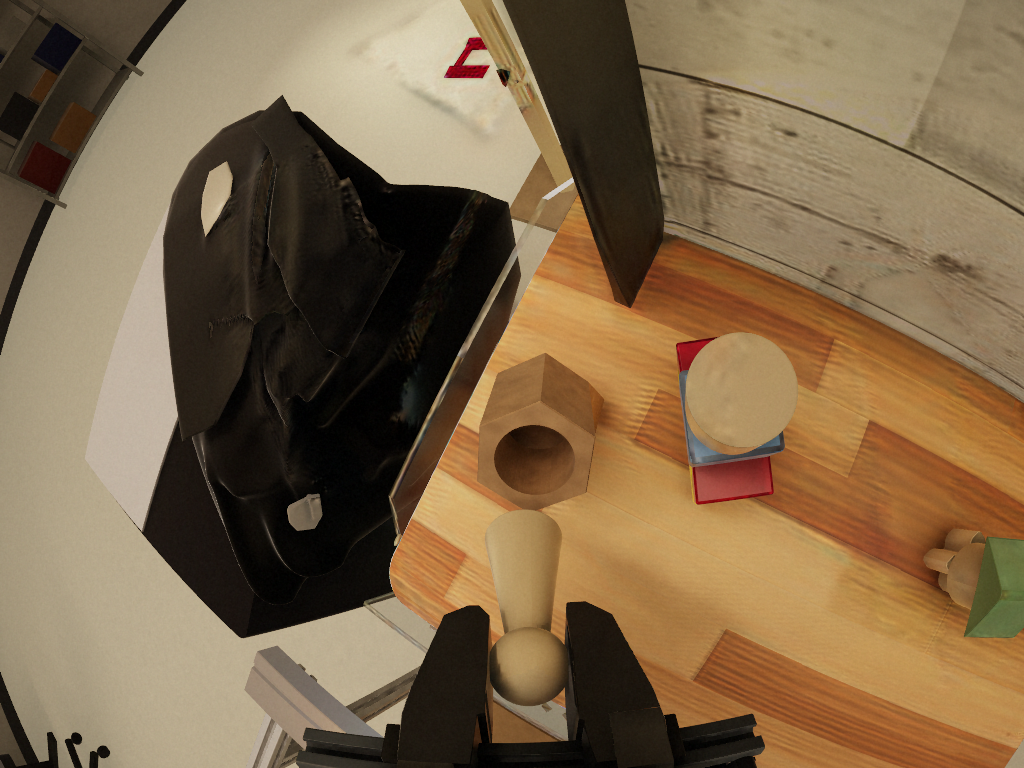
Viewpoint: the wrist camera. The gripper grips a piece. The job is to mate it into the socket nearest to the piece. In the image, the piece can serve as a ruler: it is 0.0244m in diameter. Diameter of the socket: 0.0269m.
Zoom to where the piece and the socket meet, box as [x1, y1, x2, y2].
[320, 388, 700, 768]
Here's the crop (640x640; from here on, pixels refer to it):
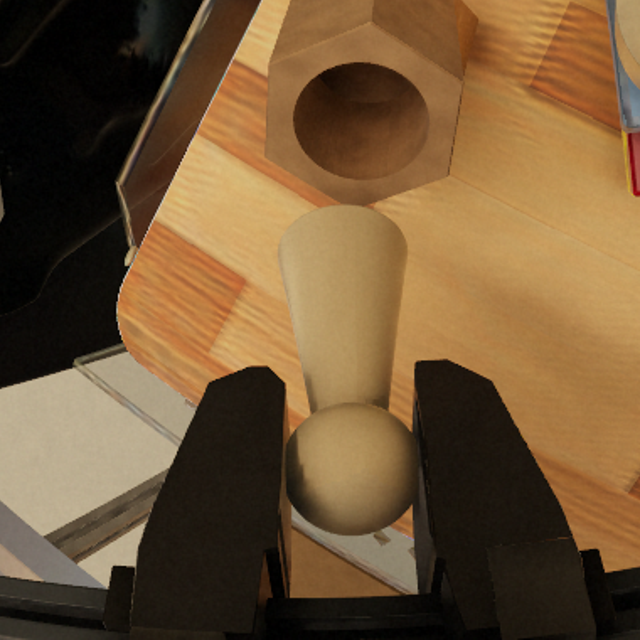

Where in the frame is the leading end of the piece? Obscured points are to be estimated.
(342, 253)

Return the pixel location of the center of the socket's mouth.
(361, 123)

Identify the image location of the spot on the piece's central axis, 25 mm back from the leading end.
(346, 351)

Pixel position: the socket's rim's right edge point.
(429, 130)

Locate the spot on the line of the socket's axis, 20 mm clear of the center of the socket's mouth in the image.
(354, 180)

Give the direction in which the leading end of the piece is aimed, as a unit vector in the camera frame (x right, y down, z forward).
[-0.01, -0.39, 0.92]

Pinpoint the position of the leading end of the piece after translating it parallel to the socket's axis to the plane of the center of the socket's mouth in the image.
(349, 195)

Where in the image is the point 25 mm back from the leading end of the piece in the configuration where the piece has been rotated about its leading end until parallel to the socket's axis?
(331, 348)

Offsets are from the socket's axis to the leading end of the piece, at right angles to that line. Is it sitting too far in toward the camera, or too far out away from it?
Too far out away from it

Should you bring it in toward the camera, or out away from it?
In toward the camera

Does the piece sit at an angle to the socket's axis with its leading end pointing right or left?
left

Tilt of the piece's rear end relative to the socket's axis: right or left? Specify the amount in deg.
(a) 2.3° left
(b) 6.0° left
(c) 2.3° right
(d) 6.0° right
d

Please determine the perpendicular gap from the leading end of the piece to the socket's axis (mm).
18

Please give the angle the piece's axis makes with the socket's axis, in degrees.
6.1
